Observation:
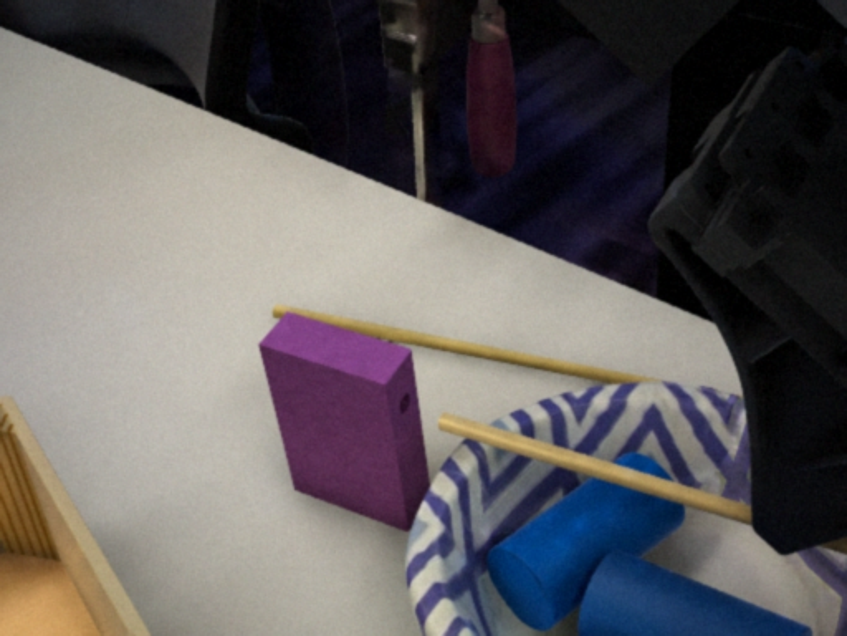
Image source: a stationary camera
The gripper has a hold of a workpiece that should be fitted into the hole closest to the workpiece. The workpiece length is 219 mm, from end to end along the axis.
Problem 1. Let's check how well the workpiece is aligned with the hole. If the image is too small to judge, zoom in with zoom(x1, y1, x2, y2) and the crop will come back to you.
zoom(340, 320, 520, 500)
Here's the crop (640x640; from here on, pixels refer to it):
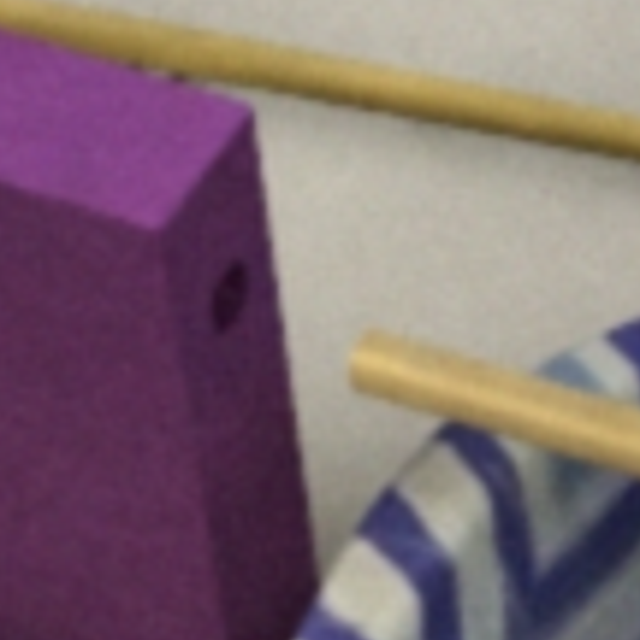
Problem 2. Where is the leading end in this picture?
x=360, y=358
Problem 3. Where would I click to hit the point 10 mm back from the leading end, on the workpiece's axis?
x=465, y=390
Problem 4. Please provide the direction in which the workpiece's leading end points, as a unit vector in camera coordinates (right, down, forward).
[-0.89, -0.24, 0.40]
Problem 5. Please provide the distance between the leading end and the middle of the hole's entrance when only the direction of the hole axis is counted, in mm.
15.5
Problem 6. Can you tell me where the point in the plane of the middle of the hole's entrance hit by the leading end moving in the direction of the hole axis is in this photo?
x=203, y=307
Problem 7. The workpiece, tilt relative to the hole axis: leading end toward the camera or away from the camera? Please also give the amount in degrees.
1° toward
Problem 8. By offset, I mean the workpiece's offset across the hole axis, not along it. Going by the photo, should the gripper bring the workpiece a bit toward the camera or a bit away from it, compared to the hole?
A bit away from the camera, 4.7 mm.
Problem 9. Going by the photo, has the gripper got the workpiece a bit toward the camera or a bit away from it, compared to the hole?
A bit toward the camera, 4.7 mm.
